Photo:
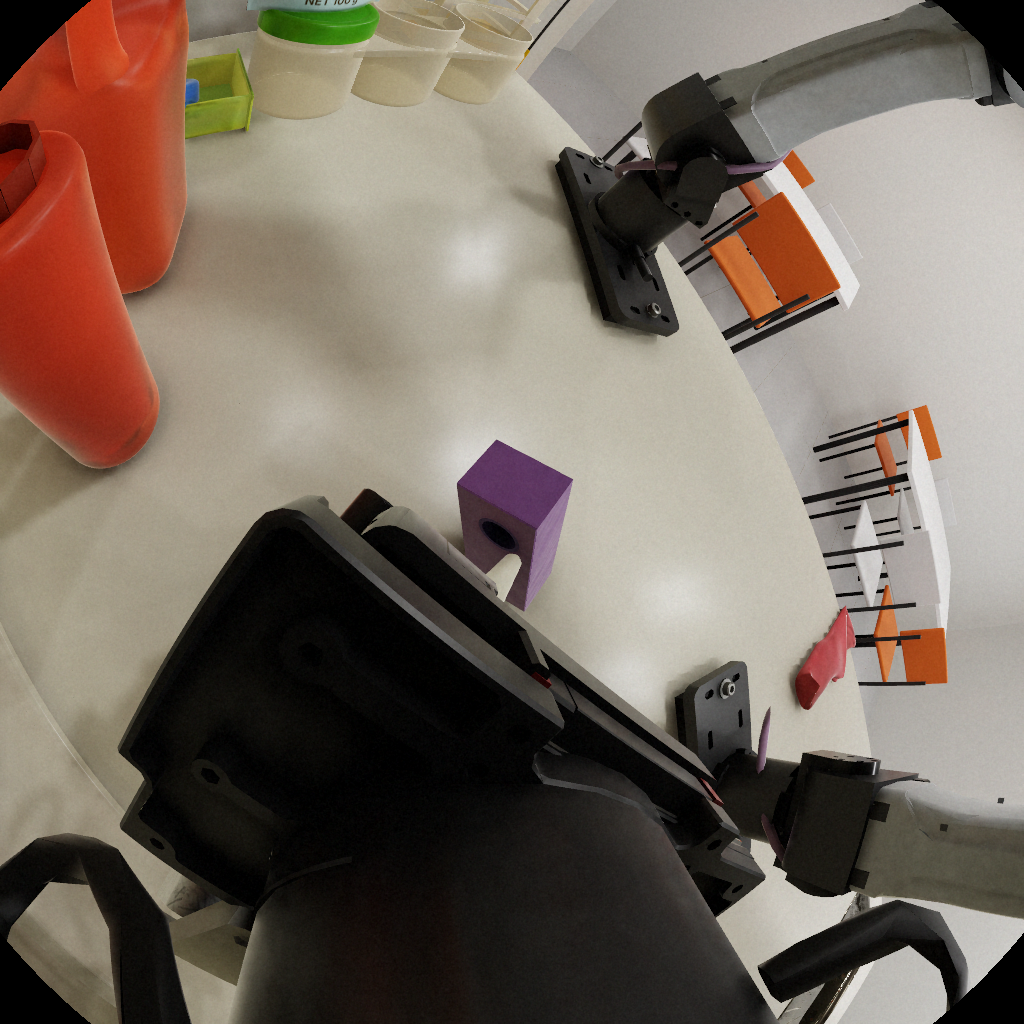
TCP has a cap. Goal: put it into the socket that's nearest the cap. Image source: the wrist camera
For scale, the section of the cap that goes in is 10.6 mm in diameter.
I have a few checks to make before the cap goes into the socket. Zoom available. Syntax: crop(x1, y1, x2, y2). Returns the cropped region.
crop(440, 490, 590, 640)
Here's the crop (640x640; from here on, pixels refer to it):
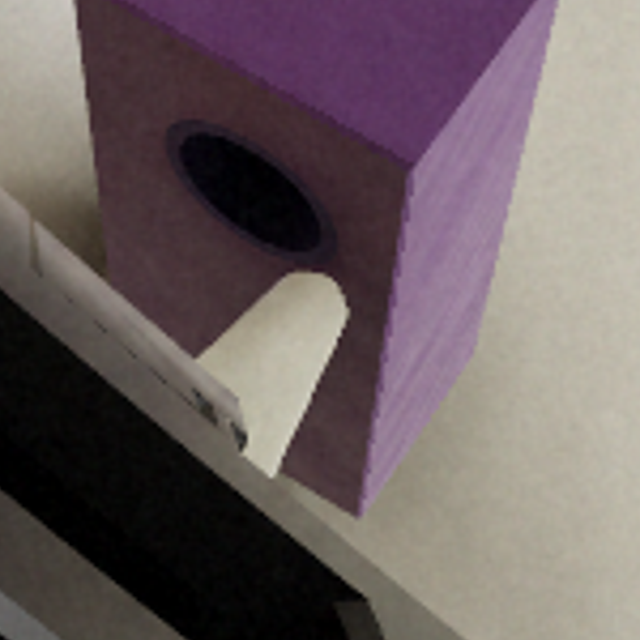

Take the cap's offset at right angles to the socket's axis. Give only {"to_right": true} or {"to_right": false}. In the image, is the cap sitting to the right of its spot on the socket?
{"to_right": true}

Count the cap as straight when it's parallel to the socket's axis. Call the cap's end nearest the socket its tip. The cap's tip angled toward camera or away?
away

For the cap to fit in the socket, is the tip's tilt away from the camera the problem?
Yes

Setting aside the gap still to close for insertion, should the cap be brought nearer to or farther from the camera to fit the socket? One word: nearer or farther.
farther

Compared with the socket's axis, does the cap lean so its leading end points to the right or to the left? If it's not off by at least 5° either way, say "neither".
neither

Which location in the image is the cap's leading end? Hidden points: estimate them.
(323, 286)

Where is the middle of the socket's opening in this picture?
(249, 193)

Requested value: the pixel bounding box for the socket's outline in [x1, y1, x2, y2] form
[179, 133, 321, 251]

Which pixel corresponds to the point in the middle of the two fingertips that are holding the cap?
(52, 626)

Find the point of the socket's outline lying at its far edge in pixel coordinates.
(231, 222)

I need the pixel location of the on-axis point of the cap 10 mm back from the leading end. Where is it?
(269, 362)

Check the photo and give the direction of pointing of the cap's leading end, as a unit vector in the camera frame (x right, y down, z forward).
[0.45, -0.56, 0.69]

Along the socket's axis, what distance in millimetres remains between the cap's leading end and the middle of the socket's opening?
4.3 mm

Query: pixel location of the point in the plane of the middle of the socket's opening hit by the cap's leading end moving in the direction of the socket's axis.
(350, 249)

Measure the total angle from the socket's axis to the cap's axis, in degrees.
16°

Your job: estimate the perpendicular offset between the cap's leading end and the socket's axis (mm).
10.6 mm
